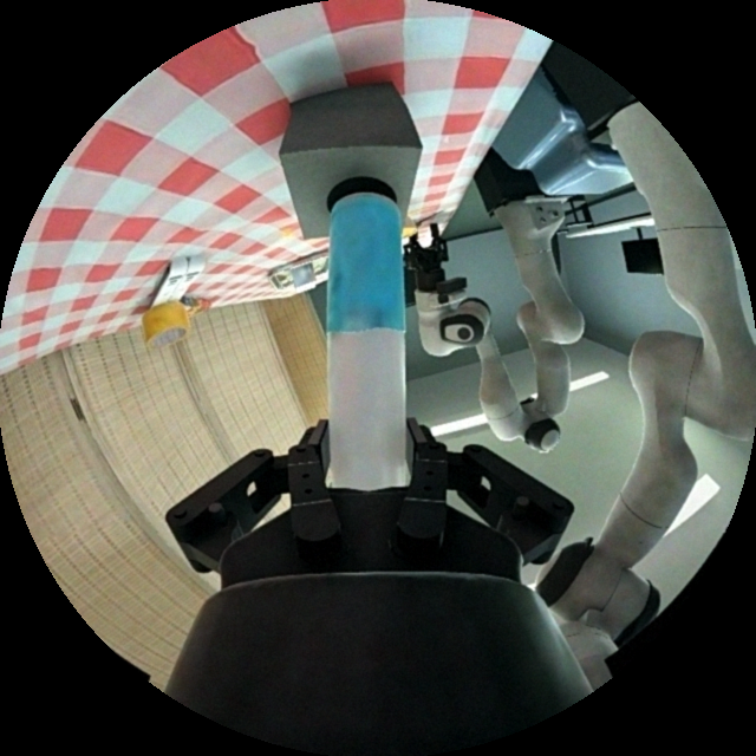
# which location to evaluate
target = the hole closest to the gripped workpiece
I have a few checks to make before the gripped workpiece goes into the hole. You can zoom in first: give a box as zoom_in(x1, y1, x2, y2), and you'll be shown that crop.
zoom_in(190, 100, 550, 460)
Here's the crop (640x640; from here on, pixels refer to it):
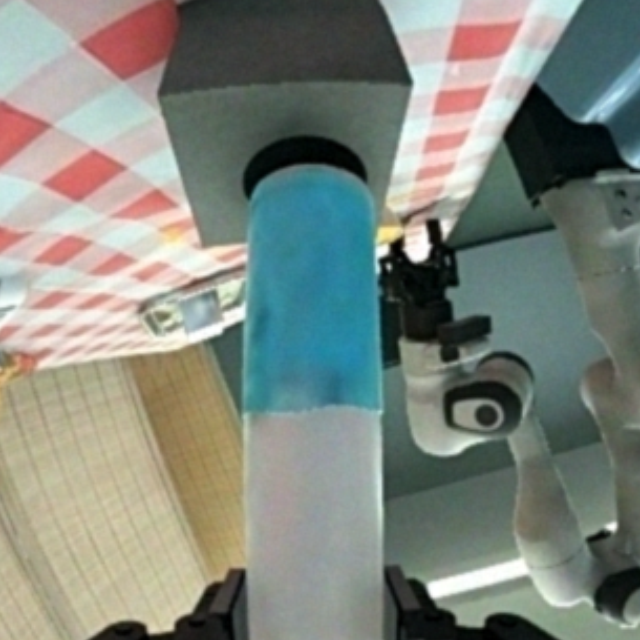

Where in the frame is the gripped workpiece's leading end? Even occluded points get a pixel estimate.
(311, 196)

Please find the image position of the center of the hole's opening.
(304, 181)

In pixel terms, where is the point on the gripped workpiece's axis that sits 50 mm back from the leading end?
(311, 314)

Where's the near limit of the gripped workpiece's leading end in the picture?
(308, 161)

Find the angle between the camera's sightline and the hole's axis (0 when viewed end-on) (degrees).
45°

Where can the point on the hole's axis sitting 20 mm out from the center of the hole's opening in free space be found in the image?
(307, 220)

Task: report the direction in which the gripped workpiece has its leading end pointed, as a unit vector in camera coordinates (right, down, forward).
[-0.02, -1.00, 0.00]

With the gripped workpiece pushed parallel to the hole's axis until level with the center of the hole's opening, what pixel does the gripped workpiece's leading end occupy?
(310, 190)

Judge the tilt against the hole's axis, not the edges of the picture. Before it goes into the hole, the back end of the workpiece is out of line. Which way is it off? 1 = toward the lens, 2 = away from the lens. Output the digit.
2

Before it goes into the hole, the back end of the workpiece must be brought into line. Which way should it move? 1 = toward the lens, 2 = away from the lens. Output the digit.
1

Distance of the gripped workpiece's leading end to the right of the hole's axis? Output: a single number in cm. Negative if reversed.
+0.21

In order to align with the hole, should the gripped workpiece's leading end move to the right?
No

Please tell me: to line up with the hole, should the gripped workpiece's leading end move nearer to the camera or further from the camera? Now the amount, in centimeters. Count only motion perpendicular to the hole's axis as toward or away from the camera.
Nearer, 0.51 cm
